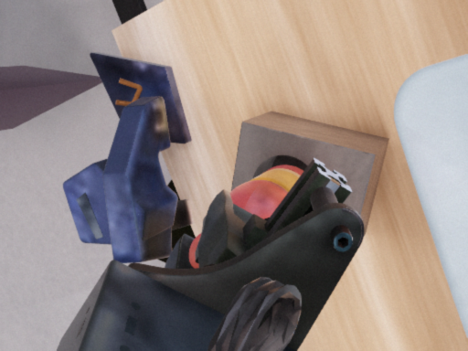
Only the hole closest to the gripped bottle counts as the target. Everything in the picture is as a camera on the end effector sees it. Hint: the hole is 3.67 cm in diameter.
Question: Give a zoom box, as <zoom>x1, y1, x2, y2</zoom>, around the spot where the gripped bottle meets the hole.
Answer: <zoom>220, 110, 380, 270</zoom>
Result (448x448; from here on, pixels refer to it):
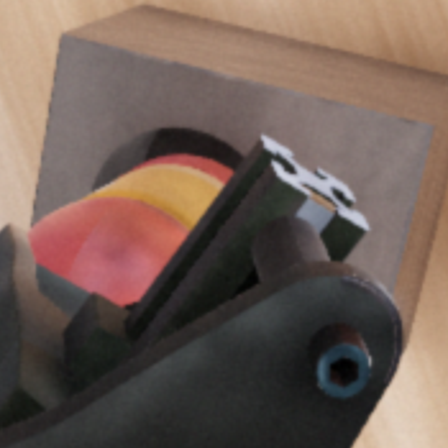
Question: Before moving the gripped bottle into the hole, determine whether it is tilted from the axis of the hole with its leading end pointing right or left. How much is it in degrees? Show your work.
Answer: Leading end at (185, 242)
30 mm back along its center line: (145, 276)
If it were straight, that would be at (127, 290)
The difference has a component of 17.4 px right
At about 5.73 px/mm, that's 17.4 / 5.73 = 3.0 mm
Its rear end leans asin(3.0 / 30) = 6° that way, so its leading end points left
Answer: 6° left
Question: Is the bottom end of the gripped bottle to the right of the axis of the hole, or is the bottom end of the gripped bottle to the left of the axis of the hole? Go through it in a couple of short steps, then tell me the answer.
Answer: Leading end at (185, 242), hole at (179, 224)
Gap along the axis ≈ 3.4 mm
Pushed straight in, it lands at (191, 237)
Its miss has a component of 12.1 px right
Scale that way ≈ 5.16 px/mm
Offset = 12.1 / 5.16 = 2.3 mm
Answer: right
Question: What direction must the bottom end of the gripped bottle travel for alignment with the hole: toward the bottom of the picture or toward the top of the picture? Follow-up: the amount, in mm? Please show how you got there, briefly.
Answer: Leading end at (185, 242), hole at (179, 224)
Gap along the axis ≈ 3.4 mm
Pushed straight in, it lands at (191, 237)
Its miss has a component of 11.6 px toward the bottom of the picture
Scale that way ≈ 5.16 px/mm
Offset = 11.6 / 5.16 = 2.2 mm
Answer: 2.2 mm up
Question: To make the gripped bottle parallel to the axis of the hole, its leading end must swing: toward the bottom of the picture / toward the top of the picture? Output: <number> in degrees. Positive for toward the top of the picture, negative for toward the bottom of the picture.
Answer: +5
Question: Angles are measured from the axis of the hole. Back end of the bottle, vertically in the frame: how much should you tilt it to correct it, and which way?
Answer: 5°, down
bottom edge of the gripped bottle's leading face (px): (181, 328)
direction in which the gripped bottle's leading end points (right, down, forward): [0.31, -0.15, 0.94]
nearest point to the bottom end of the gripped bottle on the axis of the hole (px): (173, 228)
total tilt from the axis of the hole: 8°
